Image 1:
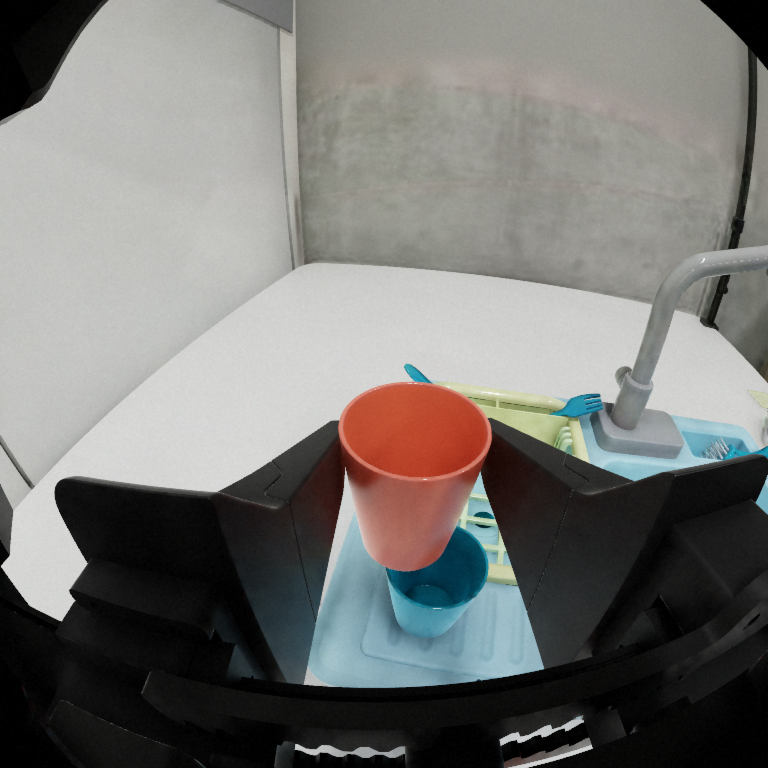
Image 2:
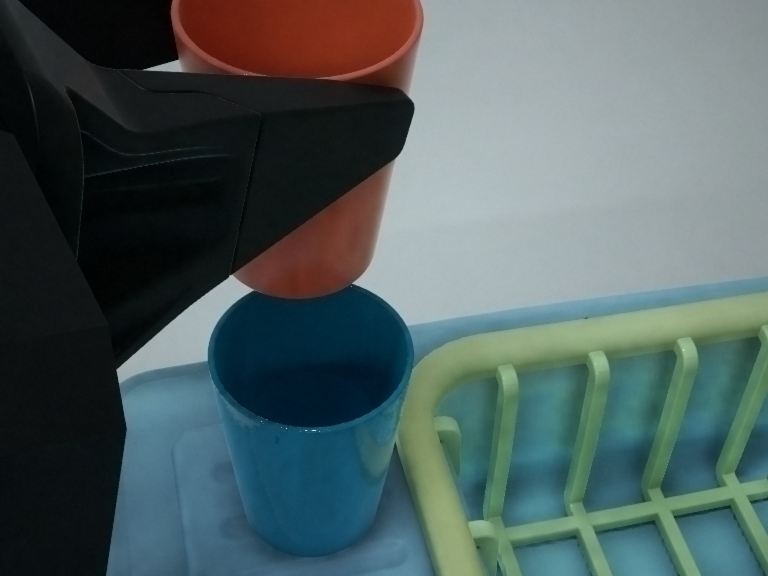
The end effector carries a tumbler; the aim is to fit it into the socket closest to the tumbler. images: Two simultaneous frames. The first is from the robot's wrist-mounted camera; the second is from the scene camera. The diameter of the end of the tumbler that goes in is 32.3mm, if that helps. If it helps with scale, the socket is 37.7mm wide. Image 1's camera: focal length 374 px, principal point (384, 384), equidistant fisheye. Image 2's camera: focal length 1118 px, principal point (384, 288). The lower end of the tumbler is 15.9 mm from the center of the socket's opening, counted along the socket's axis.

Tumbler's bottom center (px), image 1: (404, 535)
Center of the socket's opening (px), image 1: (437, 562)
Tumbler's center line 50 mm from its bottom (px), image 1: (415, 431)
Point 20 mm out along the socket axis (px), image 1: (443, 535)
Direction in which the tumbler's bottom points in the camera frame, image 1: [-0.02, 0.84, 0.55]
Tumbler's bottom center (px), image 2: (297, 244)
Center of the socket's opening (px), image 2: (311, 349)
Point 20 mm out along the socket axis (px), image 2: (311, 277)
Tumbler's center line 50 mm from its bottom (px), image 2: (298, 24)
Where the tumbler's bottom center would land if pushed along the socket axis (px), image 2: (298, 300)
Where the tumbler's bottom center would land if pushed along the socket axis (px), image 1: (403, 556)
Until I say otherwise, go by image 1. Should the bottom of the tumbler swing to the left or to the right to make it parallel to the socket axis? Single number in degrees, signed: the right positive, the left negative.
1
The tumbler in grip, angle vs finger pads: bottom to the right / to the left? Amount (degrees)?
Left, 1 degree
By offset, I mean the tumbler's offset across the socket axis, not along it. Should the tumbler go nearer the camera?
Yes
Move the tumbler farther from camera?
No
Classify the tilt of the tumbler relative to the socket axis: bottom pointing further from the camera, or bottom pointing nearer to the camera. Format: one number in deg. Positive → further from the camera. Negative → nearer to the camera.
-1
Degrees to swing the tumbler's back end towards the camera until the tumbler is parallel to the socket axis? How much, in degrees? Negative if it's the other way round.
1
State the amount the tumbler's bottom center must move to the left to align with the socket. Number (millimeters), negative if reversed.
-14
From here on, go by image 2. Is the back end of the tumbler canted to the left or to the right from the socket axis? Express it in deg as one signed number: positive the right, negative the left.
1
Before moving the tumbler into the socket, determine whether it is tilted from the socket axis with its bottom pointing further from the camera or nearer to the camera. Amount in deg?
Further, 1 degree
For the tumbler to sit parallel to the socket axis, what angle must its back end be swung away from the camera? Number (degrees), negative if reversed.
1
